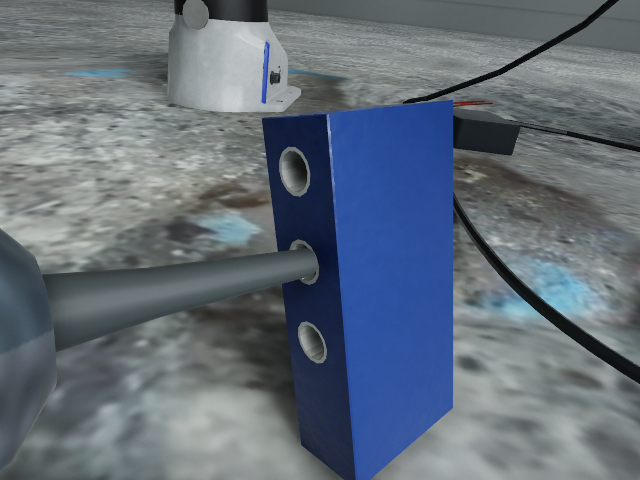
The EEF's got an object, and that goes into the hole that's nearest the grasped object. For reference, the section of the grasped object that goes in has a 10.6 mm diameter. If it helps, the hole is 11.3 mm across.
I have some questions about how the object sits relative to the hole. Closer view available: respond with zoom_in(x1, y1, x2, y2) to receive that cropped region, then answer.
zoom_in(190, 170, 370, 350)
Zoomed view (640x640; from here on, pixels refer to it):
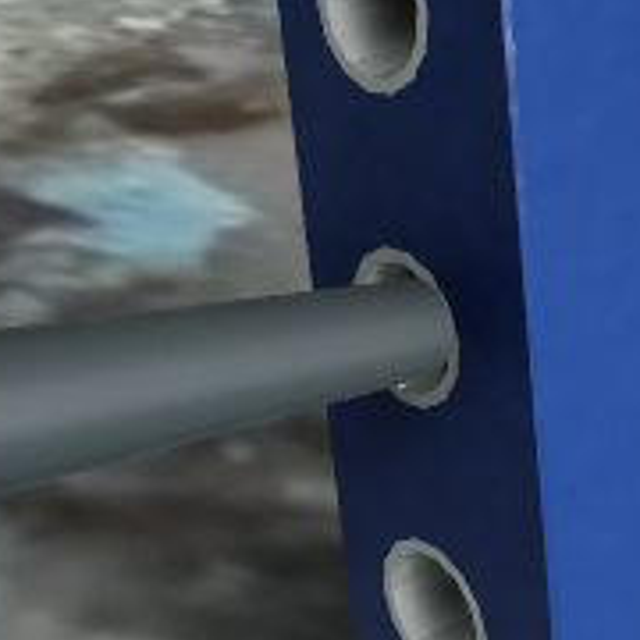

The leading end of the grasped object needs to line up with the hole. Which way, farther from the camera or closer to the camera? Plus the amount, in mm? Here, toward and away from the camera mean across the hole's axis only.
farther, 6.7 mm

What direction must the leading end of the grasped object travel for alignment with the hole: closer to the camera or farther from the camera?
farther

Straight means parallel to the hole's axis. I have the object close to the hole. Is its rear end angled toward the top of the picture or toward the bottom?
Top

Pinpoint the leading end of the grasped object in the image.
(421, 327)

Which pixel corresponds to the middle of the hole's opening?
(403, 328)

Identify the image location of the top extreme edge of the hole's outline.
(379, 262)

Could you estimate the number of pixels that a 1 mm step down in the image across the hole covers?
12.4

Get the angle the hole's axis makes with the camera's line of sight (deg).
55°

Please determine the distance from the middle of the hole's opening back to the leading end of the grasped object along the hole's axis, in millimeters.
3.2 mm

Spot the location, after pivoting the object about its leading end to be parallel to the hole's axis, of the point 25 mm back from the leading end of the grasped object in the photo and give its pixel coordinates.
(133, 435)

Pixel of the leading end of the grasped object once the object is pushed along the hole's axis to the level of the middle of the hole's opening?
(452, 315)
